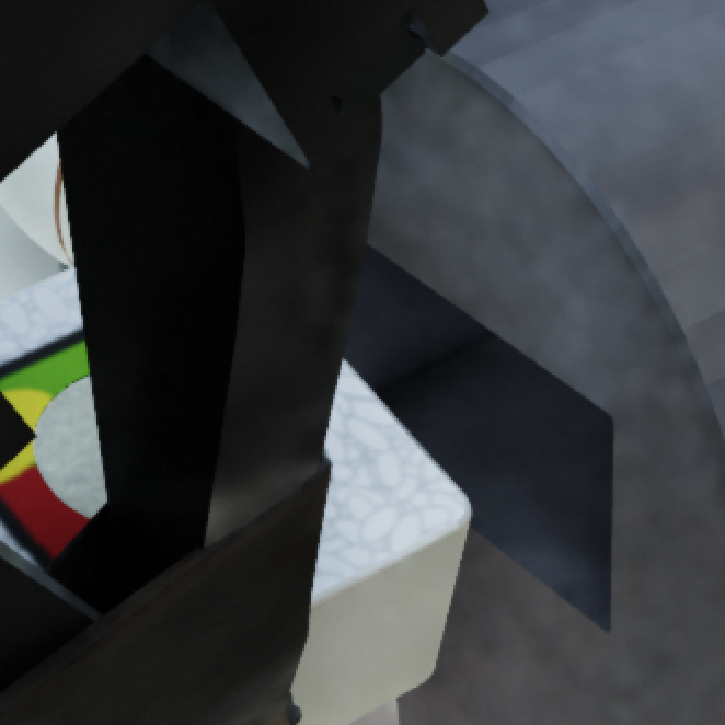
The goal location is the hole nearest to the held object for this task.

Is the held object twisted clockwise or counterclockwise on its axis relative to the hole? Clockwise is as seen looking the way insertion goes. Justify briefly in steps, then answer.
Across its leading end, its midline runs from x=199, y=290 to x=465, y=591
Matched to the hole, that would run from x=198, y=334 to x=469, y=546
So it's rolled about 16° clockwise
=> Clockwise

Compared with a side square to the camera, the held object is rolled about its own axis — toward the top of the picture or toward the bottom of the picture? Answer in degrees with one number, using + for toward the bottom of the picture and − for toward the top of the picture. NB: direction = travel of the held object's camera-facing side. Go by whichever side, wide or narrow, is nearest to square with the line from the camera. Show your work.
Across its leading end, its midline runs from x=199, y=290 to x=465, y=591
Square to the camera, that would run from x=226, y=233 to x=428, y=638
So it's rolled about 31° toward the top of the picture
=> -31

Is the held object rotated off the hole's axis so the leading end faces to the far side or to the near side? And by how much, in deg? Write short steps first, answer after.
If it were straight, the held object would be seen about 63° from end-on
It's seen about 64° from end-on
Its back end leans 64 - 63 = 1° to the far side, so its leading end points to the near side
=> Near side, 1°

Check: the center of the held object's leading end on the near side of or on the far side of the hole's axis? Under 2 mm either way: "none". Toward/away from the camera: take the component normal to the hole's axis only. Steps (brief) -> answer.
Leading end at x=327, y=435, hole at x=459, y=416
Gap along the axis ≈ 10.4 mm
Pushed straight in, it lands at x=427, y=386
Its miss has a component of 15.6 px to the far side
Scale that way ≈ 5.87 px/mm
Offset = 15.6 / 5.87 = 2.7 mm
=> Far side
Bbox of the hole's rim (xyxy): [315, 207, 613, 635]
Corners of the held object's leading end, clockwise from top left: x=209, y=204, x=485, y=508, x=446, y=668, x=189, y=371
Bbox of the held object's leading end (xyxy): [189, 204, 485, 668]
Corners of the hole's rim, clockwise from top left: x=315, y=207, x=613, y=417, x=610, y=635, x=326, y=415
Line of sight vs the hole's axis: 61°
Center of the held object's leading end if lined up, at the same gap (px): x=359, y=466
